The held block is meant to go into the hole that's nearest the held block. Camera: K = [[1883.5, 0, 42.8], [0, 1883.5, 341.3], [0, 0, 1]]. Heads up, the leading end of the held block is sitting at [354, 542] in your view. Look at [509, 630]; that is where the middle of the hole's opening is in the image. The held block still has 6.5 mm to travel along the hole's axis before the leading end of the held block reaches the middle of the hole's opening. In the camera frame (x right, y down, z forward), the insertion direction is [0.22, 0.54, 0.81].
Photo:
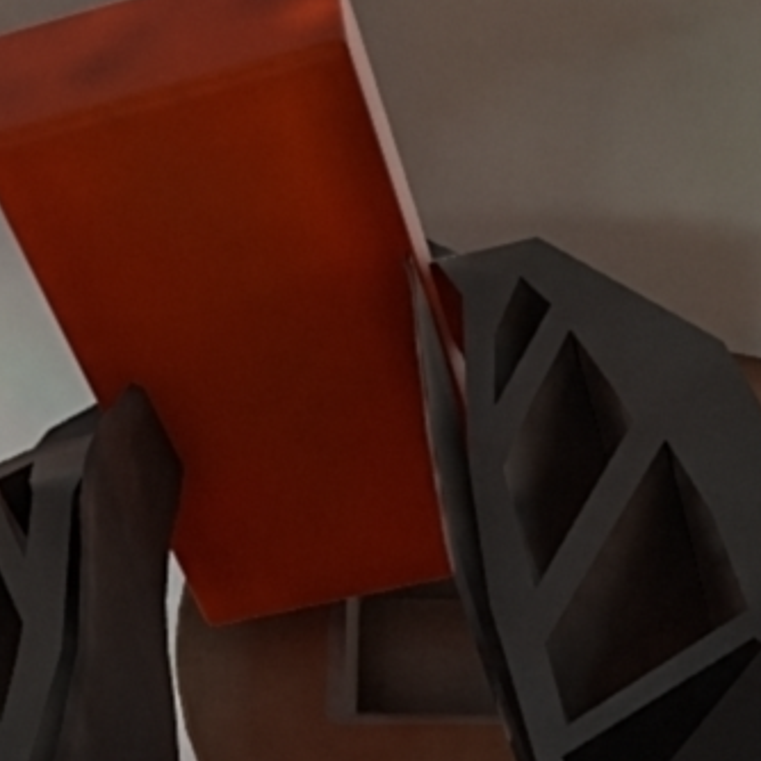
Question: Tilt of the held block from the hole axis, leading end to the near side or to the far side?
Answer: Near side

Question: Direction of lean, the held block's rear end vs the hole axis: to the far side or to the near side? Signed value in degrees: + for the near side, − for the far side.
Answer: -15

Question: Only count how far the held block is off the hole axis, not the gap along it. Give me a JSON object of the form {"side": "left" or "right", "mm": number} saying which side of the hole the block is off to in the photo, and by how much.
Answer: {"side": "left", "mm": 13}

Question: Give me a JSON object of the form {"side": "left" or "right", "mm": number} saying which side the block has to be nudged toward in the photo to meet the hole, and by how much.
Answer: {"side": "right", "mm": 13}

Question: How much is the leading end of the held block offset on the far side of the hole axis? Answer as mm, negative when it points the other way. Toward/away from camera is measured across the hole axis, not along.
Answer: +7

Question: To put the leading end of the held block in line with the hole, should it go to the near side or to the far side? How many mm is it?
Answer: 7 mm to the near side

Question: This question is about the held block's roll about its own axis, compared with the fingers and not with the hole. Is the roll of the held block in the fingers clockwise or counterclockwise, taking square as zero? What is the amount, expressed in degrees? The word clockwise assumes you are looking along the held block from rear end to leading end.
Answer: 3° counterclockwise

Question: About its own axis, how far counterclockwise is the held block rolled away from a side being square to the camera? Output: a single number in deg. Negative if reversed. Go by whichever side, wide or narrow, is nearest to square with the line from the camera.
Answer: -10

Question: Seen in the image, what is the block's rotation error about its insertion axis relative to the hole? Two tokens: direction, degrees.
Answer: anticlockwise 9

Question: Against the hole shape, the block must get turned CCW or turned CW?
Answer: CW

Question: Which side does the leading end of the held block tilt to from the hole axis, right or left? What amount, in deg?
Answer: 8° right

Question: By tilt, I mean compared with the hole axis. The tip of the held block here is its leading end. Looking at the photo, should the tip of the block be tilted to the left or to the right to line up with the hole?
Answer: To the left.

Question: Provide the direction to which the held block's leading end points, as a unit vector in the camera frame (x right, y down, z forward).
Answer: [0.35, 0.71, 0.62]

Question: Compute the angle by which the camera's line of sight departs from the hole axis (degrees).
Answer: 24

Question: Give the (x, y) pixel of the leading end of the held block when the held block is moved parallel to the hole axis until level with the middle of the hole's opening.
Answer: [359, 572]
